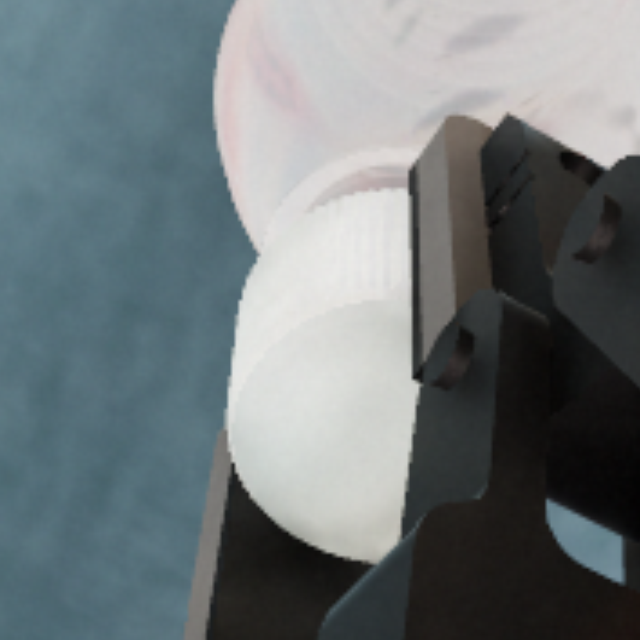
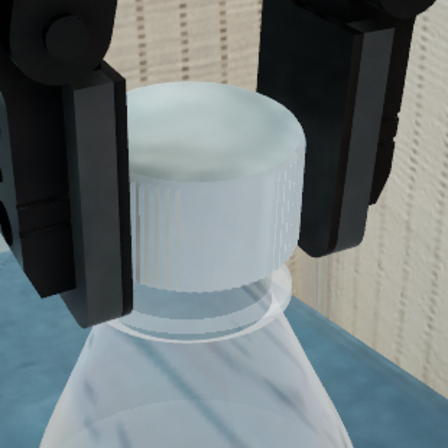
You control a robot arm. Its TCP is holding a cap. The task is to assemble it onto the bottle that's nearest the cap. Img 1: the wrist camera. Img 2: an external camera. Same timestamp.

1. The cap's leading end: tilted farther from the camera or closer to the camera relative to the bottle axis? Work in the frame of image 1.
Closer

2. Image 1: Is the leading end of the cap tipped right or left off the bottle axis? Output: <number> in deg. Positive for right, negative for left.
-7

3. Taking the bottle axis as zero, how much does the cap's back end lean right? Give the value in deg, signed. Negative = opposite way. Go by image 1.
7

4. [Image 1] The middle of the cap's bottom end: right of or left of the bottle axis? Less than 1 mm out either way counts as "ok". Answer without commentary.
ok

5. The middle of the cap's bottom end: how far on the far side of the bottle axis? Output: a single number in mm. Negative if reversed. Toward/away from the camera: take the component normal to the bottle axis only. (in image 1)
-0.5
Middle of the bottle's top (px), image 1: (402, 286)
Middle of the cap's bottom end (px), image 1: (397, 322)
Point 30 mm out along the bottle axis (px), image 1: (366, 449)
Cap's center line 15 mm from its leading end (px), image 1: (397, 418)
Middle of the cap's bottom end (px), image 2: (190, 227)
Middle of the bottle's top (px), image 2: (188, 276)
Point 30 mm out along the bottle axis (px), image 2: (182, 92)
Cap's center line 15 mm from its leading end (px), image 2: (192, 141)
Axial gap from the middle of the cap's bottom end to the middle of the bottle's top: 8.3 mm
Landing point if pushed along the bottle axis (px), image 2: (192, 275)
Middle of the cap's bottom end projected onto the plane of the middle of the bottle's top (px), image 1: (405, 283)
